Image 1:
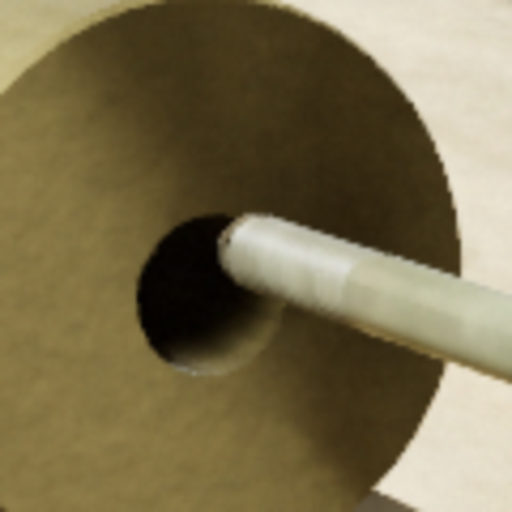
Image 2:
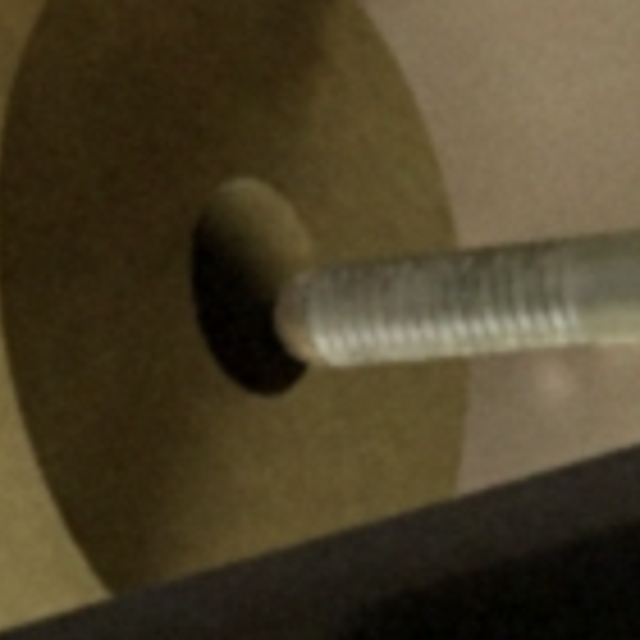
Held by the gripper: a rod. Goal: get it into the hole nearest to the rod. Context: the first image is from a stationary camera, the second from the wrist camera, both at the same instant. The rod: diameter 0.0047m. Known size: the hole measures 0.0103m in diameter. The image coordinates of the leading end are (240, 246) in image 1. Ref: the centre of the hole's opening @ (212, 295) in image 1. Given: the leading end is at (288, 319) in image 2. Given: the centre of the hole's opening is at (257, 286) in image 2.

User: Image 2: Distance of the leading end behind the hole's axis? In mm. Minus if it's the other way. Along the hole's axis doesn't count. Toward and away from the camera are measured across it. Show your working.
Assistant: Image 2: leading end at (288, 319), hole at (257, 286)
Image 1: leading end at (240, 246), hole at (212, 295)
Let g be the gap along the axis, d the offset away from image 2's camera, and s the offset downward in image 2
s ≈ 1.7 mm
In image 2 it looks 1.1 mm out along the axis: 0.82 g + 0.58 d = 1.1
In image 1 it looks -3.4 mm across the axis (down is positive): 1.0 d + 0.06 s = -3.4
Solving: g = 3.8 mm, d = -3.5 mm
Final answer: -3.5

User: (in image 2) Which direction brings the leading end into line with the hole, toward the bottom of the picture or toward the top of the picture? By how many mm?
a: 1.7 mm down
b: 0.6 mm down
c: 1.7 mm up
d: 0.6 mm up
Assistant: c

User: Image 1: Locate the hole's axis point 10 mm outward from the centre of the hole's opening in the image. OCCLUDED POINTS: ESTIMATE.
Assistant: (300, 328)

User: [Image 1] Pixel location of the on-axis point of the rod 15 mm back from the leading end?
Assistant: (369, 290)

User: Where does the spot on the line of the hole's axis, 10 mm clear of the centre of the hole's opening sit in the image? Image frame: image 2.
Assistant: (437, 256)

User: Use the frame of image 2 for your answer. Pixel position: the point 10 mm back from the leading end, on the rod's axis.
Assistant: (477, 300)

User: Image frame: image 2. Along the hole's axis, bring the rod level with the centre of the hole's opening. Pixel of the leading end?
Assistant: (218, 331)

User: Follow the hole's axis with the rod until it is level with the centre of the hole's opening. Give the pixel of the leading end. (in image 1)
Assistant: (206, 234)
